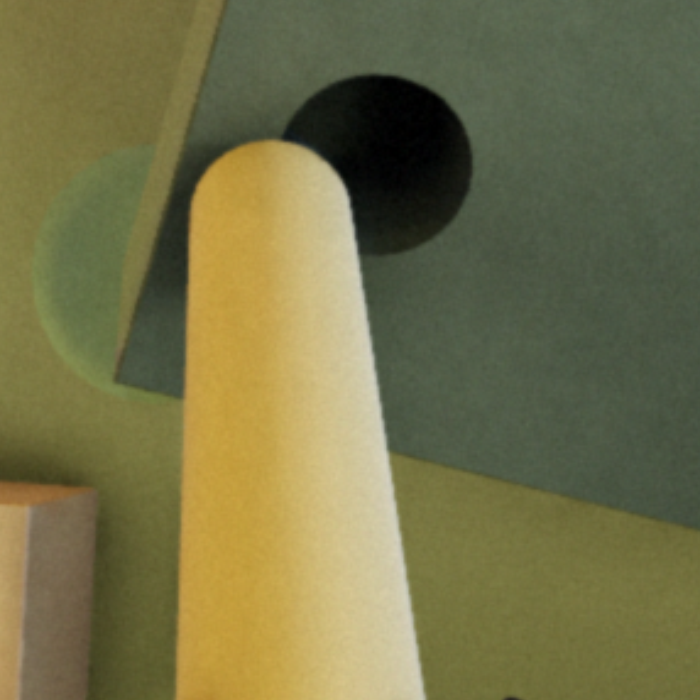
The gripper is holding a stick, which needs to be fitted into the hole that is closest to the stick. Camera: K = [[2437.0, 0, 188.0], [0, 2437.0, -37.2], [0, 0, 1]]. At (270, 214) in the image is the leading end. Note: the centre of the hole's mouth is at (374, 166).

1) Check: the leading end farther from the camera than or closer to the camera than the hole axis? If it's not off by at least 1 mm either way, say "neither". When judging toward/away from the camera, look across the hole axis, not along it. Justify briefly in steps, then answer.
Leading end at (270, 214), hole at (374, 166)
Gap along the axis ≈ 2.3 mm
Pushed straight in, it lands at (269, 205)
Its miss has a component of 27.2 px farther from the camera
Scale that way ≈ 9.93 px/mm
Offset = 27.2 / 9.93 = 2.7 mm
=> farther

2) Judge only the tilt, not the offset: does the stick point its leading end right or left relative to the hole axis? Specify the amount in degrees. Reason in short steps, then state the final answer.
Leading end at (270, 214)
50 mm back along its center line: (292, 457)
If it were straight, that would be at (285, 469)
The difference has a component of 8.1 px right
At about 13.56 px/mm, that's 8.1 / 13.56 = 0.6 mm
Its tail end leans asin(0.6 / 50) = 1° that way, so its leading end points left
=> left, 1°

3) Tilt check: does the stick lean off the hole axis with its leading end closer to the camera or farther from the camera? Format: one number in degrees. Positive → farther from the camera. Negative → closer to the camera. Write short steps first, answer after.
Leading end at (270, 214)
50 mm back along its center line: (292, 457)
If it were straight, that would be at (285, 469)
The difference has a component of 11.4 px closer to the camera
At about 12.27 px/mm, that's 11.4 / 12.27 = 0.9 mm
Its tail end leans asin(0.9 / 50) = 1° that way, so its leading end points farther from the camera
=> 1

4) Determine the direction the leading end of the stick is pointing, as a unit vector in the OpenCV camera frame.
[0.00, -0.26, 0.97]

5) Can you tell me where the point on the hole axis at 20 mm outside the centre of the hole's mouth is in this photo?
(389, 249)

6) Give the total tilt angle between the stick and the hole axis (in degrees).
1°
